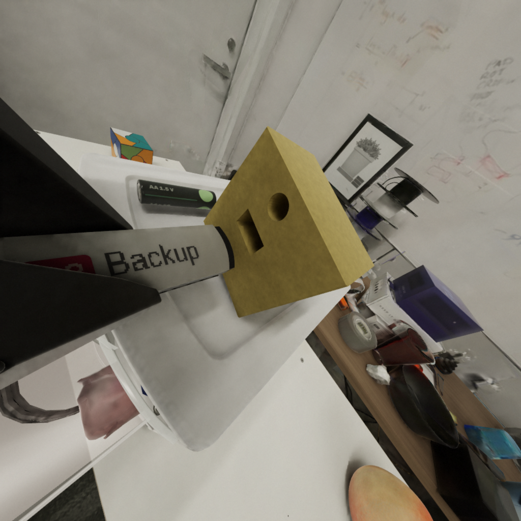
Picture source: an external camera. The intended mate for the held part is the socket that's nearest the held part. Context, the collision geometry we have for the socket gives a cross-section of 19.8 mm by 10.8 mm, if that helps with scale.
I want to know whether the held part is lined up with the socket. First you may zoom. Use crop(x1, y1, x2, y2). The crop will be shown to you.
crop(100, 110, 340, 350)
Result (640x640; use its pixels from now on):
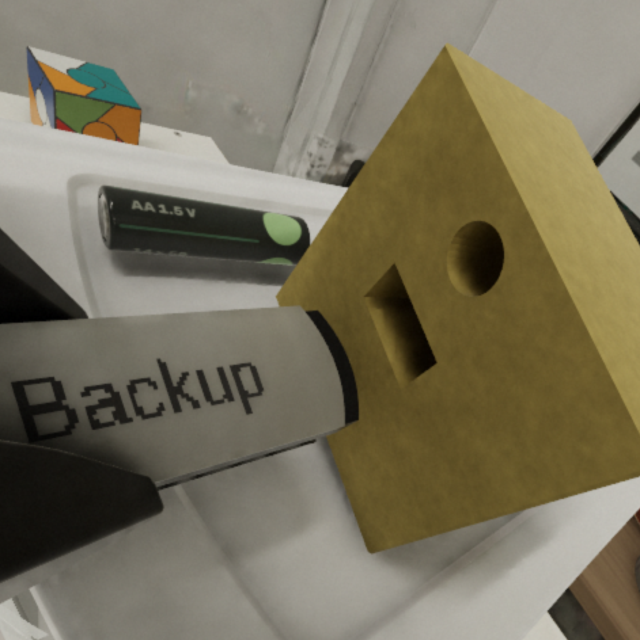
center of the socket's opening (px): (397, 327)
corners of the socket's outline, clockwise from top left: (394, 262), (437, 363), (400, 389), (363, 296)
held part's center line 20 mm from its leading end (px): (209, 396)
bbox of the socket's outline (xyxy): [363, 262, 437, 389]
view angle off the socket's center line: 48.2°
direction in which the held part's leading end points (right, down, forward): [0.69, -0.21, 0.69]
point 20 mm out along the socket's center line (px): (297, 331)
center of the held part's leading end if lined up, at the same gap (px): (333, 330)
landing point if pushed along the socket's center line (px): (401, 363)
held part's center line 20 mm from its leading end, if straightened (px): (207, 387)
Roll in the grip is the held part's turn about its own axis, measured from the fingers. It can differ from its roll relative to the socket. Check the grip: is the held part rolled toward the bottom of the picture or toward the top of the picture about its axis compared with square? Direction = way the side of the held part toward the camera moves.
down
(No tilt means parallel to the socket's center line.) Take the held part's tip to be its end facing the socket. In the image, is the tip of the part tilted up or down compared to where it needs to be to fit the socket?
up
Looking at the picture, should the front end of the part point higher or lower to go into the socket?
lower
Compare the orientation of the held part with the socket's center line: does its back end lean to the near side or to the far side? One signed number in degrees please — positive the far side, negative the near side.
-0.2
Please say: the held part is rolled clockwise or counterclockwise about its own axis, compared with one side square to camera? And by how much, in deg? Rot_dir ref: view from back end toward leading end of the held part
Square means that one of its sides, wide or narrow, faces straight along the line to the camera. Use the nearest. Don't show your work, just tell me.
14.7° counterclockwise
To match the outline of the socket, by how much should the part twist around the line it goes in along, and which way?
Anticlockwise, 5.1°.
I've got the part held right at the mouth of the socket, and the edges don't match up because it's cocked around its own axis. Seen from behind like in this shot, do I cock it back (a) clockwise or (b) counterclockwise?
b
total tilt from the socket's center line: 3.5°
